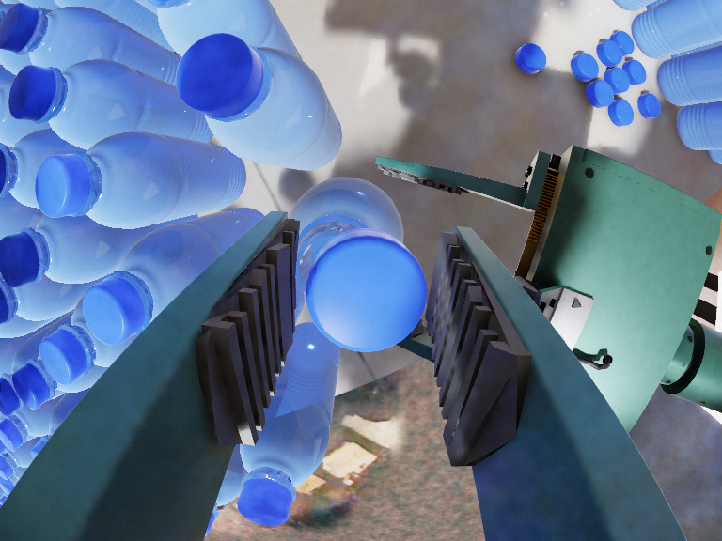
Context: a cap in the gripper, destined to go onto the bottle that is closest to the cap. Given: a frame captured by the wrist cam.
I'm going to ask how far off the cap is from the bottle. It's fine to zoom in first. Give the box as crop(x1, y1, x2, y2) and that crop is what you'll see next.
crop(200, 120, 470, 390)
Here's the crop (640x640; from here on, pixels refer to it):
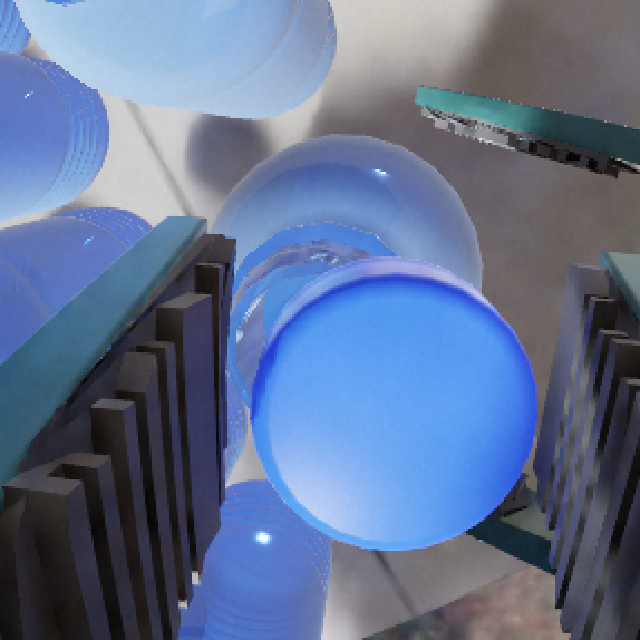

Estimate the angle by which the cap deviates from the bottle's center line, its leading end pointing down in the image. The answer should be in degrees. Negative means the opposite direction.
3

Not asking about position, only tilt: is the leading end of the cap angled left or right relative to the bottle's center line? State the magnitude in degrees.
4° left
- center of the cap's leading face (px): (388, 387)
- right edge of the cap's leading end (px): (517, 385)
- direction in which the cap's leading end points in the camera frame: [-0.05, -0.21, 0.98]
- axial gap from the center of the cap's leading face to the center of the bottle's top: 17.0 mm
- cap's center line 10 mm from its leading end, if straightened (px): (387, 417)
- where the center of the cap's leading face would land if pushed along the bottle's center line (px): (389, 349)
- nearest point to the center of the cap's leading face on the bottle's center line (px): (299, 390)
